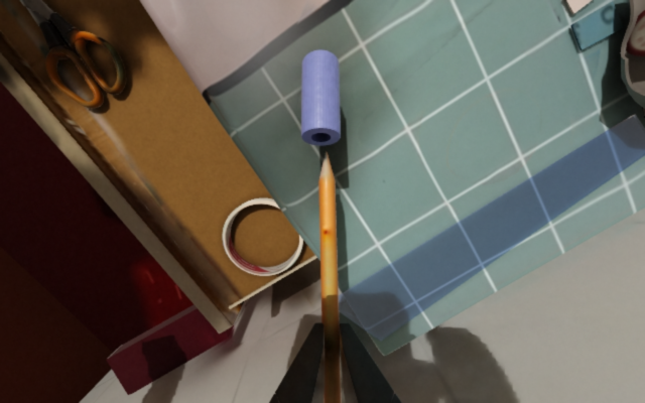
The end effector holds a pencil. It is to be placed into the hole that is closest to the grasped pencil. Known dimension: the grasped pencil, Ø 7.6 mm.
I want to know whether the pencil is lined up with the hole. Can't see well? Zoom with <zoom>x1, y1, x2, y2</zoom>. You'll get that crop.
<zoom>270, 120, 380, 230</zoom>
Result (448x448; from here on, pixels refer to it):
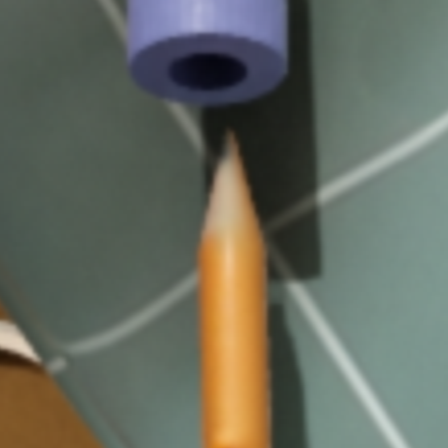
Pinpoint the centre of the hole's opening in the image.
(207, 72)
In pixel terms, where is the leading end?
(228, 128)
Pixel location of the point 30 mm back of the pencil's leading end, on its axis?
(235, 388)
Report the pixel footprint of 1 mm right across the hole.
9.2
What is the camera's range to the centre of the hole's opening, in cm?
9.4 cm
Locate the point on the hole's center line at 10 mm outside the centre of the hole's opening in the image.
(208, 160)
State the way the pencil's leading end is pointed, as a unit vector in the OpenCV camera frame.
[-0.02, -1.00, 0.08]
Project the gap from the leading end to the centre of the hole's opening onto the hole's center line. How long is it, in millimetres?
4 mm
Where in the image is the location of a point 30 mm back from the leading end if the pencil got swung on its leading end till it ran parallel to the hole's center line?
(231, 387)
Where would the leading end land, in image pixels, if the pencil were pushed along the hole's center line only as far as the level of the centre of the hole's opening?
(228, 95)
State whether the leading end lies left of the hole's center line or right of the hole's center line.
right
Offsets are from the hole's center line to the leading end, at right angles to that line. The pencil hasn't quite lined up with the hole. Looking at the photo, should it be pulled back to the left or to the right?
It should be pulled back to the left.
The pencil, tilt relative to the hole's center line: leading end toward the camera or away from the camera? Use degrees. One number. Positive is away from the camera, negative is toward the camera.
-3.6
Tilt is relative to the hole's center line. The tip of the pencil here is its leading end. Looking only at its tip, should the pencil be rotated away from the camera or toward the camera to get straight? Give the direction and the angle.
Away from the camera, 3.6°
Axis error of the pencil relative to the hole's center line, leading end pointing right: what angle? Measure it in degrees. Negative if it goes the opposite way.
-0.9
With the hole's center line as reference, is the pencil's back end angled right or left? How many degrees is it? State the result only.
right, 0.9°
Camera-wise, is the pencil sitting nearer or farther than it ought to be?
farther
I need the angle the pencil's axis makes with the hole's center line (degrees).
3.7°
